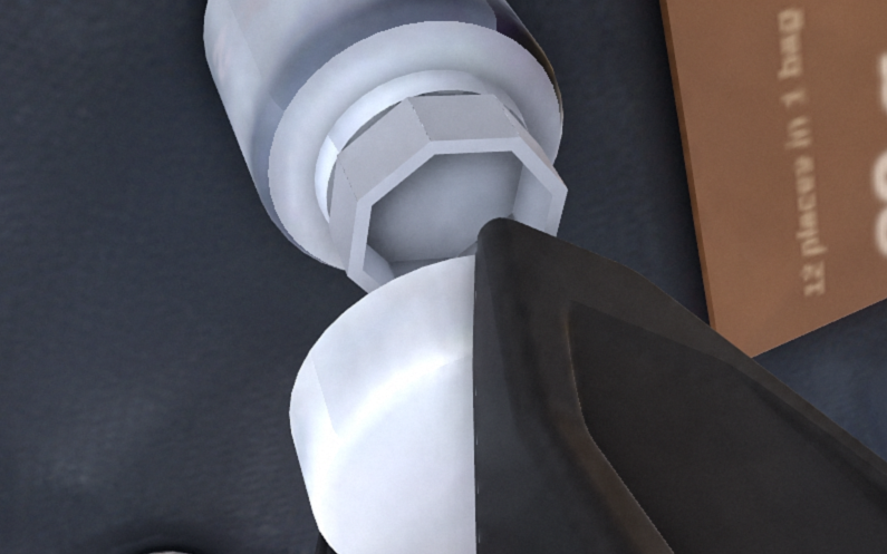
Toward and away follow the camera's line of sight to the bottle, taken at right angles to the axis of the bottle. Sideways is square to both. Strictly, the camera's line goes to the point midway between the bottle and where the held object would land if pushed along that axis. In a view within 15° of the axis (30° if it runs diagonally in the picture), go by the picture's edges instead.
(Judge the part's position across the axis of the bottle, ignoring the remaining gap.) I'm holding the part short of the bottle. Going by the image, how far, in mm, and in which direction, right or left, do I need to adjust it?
5.3 mm, right

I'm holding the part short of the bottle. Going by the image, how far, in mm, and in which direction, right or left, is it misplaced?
5.3 mm, left

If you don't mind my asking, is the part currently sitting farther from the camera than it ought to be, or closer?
closer

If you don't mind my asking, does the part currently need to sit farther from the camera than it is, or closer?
farther

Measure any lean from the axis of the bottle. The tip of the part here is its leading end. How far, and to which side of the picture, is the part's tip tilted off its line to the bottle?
2° to the right

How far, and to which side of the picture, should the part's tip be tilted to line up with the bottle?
2° to the left
